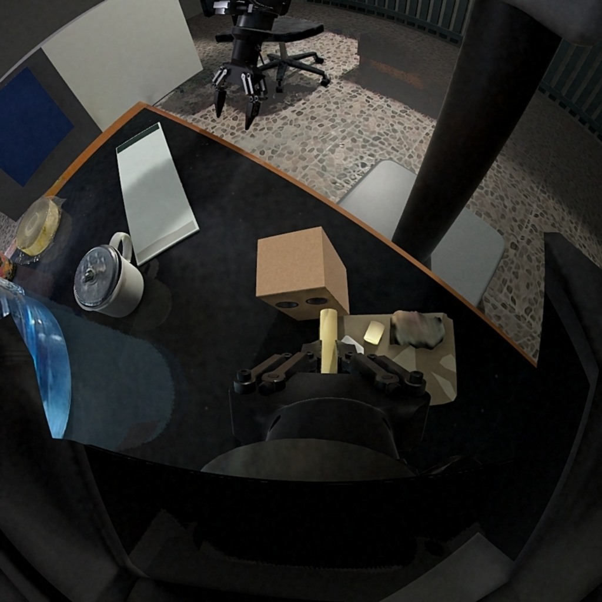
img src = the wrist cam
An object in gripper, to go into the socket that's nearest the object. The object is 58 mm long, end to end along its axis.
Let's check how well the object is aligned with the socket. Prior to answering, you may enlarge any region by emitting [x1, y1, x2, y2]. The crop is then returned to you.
[260, 270, 360, 370]
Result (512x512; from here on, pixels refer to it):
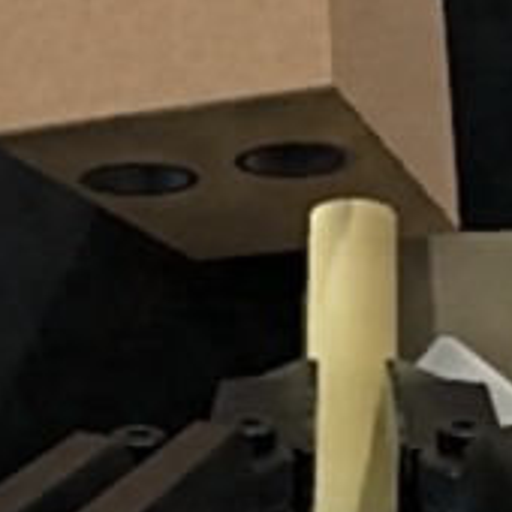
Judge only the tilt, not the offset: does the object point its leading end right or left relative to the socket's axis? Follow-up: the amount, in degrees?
Right, 3°
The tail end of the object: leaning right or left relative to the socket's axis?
Left
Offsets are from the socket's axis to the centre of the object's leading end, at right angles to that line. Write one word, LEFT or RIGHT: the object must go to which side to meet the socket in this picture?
LEFT
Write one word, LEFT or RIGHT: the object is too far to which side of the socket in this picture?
RIGHT
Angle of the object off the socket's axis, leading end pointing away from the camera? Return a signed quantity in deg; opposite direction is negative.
7
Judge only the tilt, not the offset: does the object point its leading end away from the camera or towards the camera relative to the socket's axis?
Away
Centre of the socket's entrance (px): (296, 160)
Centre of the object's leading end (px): (352, 215)
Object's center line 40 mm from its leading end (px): (350, 454)
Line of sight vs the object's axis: 68°
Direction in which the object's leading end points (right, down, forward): [0.04, -0.91, 0.40]
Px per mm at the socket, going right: 6.1
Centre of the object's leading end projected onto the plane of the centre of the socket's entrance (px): (350, 158)
